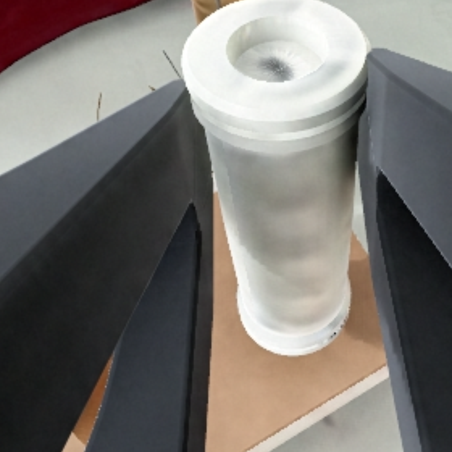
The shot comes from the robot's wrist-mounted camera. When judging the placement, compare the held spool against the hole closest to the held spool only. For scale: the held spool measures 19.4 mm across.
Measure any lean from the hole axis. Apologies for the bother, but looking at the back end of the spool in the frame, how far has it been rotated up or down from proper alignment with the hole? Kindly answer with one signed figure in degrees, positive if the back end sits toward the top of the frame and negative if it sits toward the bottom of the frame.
+12.1°

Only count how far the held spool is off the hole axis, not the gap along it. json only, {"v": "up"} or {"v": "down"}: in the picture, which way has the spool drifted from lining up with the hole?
{"v": "down"}

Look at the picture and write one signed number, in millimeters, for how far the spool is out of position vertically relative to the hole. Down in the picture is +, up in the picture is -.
+5.1 mm

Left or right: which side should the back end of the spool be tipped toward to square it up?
Right

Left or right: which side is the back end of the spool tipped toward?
Left
